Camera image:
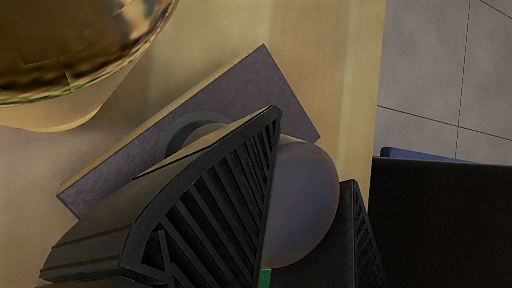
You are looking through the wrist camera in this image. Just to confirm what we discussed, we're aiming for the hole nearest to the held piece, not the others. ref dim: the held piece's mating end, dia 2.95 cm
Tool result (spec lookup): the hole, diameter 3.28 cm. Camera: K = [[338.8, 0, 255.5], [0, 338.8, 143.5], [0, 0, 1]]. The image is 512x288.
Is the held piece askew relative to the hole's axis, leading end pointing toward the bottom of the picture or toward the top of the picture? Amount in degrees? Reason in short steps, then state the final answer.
Leading end at (213, 160)
30 mm back along its center line: (259, 189)
If it were straight, that would be at (253, 166)
The difference has a component of 22.0 px toward the bottom of the picture
At about 3.65 px/mm, that's 22.0 / 3.65 = 6.0 mm
Its rear end leans asin(6.0 / 30) = 12° that way, so its leading end points toward the top of the picture
So: Up, 12 deg
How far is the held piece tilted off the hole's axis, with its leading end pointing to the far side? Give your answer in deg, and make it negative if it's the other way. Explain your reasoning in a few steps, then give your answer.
Leading end at (213, 160)
30 mm back along its center line: (259, 189)
If it were straight, that would be at (253, 166)
The difference has a component of 11.0 px to the far side
At about 3.18 px/mm, that's 11.0 / 3.18 = 3.5 mm
Its rear end leans asin(3.5 / 30) = 7° that way, so its leading end points to the near side
So: -7
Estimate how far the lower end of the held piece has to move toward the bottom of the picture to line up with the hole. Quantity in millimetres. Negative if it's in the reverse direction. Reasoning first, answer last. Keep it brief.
Leading end at (213, 160), hole at (206, 161)
Gap along the axis ≈ 14.4 mm
Pushed straight in, it lands at (200, 157)
Its miss has a component of 2.6 px toward the top of the picture
Scale that way ≈ 2.57 px/mm
Offset = 2.6 / 2.57 = 1.0 mm
So: 1.0
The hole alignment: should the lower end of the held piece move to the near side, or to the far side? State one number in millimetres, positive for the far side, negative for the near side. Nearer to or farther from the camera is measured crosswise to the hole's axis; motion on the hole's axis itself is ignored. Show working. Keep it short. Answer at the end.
Leading end at (213, 160), hole at (206, 161)
Gap along the axis ≈ 14.4 mm
Pushed straight in, it lands at (200, 157)
Its miss has a component of 6.0 px to the near side
Scale that way ≈ 2.44 px/mm
Offset = 6.0 / 2.44 = 2.5 mm
So: 2.5
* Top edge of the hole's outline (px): (213, 120)
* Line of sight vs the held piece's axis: 30 deg
